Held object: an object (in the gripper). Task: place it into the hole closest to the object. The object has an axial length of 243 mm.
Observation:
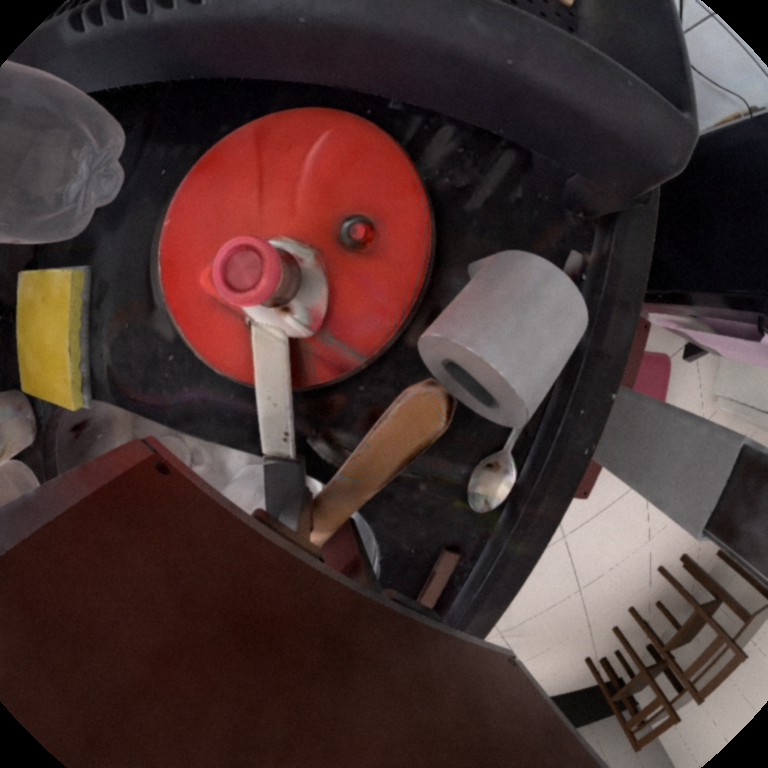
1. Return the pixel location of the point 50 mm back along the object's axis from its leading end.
[374, 464]
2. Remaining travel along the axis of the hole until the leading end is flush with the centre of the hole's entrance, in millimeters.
6 mm
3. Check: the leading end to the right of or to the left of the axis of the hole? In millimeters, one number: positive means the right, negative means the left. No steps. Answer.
-8
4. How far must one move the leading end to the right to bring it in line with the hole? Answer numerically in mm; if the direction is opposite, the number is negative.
+8
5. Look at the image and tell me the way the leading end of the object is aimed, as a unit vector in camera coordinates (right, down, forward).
[0.67, -0.74, -0.07]
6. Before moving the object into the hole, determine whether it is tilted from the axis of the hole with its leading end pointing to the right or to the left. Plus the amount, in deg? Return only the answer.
Right, 3 degrees
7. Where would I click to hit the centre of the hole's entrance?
[470, 384]
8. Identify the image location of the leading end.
[445, 388]
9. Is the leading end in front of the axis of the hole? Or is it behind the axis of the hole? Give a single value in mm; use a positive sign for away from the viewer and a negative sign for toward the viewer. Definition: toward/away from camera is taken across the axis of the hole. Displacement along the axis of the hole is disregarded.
+11
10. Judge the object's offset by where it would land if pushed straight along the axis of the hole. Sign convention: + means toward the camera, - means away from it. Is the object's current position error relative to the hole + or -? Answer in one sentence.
The error is -.
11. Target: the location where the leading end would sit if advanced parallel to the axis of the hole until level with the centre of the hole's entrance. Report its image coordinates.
[452, 379]
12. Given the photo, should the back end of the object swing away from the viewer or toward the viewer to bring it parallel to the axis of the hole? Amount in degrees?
Toward, 14 degrees
